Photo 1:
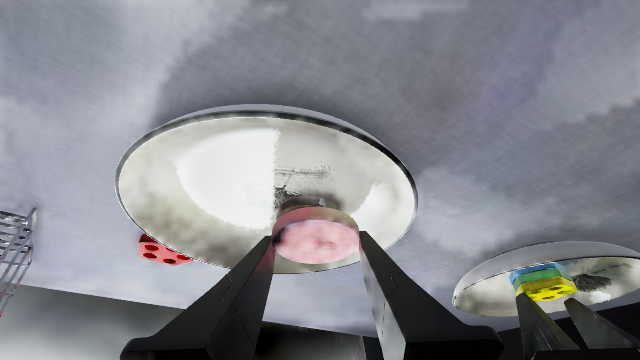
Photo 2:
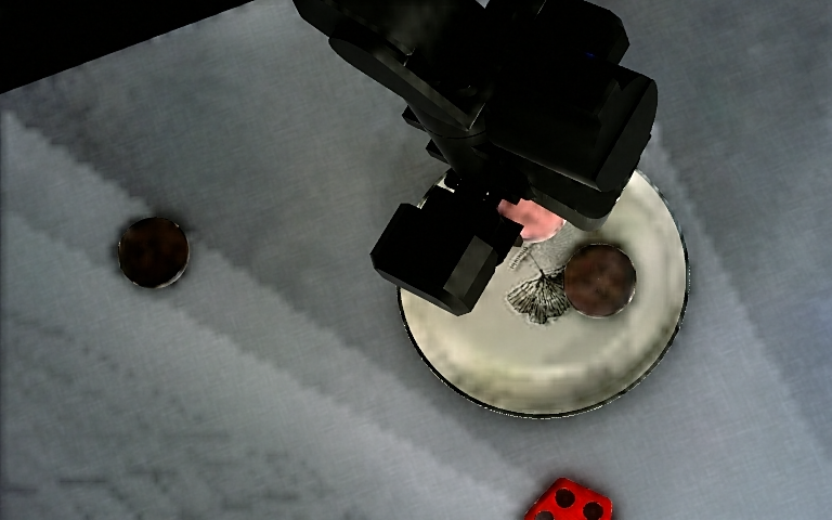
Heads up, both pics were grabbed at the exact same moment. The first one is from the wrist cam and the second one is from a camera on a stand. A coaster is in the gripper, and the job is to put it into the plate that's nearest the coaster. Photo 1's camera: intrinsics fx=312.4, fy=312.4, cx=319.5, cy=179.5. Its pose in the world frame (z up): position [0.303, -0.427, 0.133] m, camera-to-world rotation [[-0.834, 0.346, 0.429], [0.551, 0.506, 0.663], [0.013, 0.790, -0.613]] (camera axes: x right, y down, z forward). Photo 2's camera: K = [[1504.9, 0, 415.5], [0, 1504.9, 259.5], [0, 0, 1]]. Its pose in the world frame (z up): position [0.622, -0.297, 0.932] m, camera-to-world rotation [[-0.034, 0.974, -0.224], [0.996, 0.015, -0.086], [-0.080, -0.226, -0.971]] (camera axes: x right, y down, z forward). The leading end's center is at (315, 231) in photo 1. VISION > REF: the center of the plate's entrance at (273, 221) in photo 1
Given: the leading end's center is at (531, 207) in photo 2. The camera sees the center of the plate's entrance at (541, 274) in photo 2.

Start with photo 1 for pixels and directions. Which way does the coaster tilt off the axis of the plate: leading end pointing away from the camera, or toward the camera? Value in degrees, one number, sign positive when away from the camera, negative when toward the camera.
4
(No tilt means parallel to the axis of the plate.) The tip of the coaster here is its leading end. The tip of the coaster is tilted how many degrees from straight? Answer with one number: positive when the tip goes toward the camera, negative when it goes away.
-4°
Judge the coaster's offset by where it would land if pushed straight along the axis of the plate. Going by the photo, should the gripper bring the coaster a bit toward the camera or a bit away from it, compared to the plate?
A bit away from the camera, 27.9 mm.
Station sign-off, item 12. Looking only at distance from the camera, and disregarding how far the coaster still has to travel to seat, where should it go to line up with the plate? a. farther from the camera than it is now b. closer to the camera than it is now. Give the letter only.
a
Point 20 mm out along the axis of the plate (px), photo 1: (270, 251)
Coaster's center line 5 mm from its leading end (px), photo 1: (315, 239)
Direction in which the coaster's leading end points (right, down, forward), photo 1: [-0.01, -0.75, 0.66]
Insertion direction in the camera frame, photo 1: [-0.01, -0.79, 0.61]
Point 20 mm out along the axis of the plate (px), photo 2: (541, 266)
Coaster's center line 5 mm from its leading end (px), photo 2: (531, 204)
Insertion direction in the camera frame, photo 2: [0.08, 0.23, 0.97]
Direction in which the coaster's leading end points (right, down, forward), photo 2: [0.13, 0.26, 0.96]
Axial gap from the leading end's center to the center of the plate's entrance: 21.1 mm
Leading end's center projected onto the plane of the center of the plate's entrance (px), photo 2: (531, 216)
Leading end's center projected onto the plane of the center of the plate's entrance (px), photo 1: (315, 198)
